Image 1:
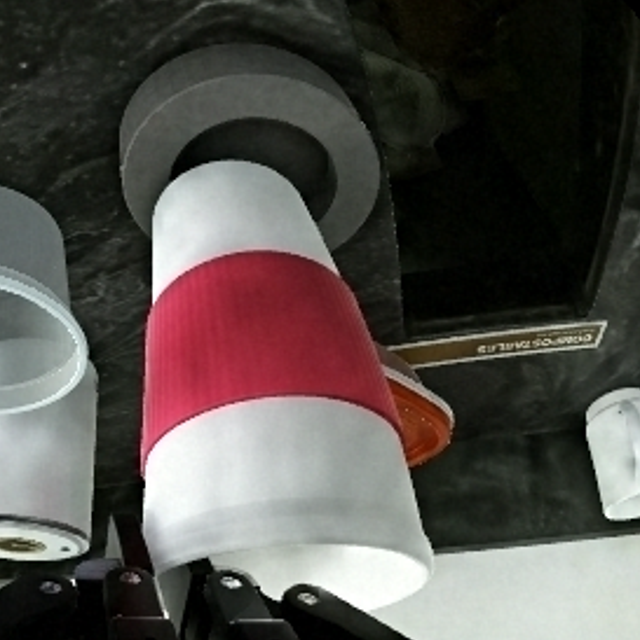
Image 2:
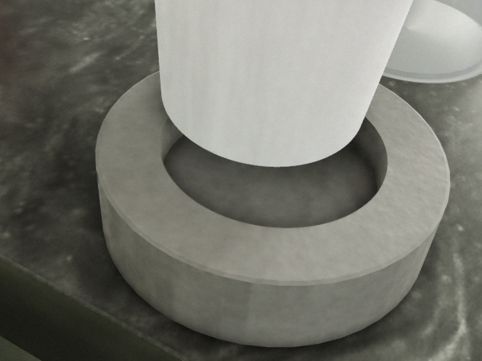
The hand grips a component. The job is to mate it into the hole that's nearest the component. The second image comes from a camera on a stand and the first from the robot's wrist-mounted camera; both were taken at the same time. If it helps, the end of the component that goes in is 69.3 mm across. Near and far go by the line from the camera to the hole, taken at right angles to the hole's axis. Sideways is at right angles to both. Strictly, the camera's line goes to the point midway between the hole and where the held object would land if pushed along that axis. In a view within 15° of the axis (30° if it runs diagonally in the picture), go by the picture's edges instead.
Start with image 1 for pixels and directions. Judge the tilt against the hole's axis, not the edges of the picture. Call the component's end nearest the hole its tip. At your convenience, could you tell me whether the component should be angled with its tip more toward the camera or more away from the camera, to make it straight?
Toward

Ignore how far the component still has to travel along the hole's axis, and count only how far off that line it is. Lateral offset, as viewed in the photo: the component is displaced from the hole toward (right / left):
Left

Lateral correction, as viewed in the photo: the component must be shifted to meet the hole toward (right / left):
Right

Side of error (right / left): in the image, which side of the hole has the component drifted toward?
Left

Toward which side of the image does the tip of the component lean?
Left

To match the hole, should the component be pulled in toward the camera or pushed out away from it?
Pulled in

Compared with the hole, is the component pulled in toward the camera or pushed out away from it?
Pushed out

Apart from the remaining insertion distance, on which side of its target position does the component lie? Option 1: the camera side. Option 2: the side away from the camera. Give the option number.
2
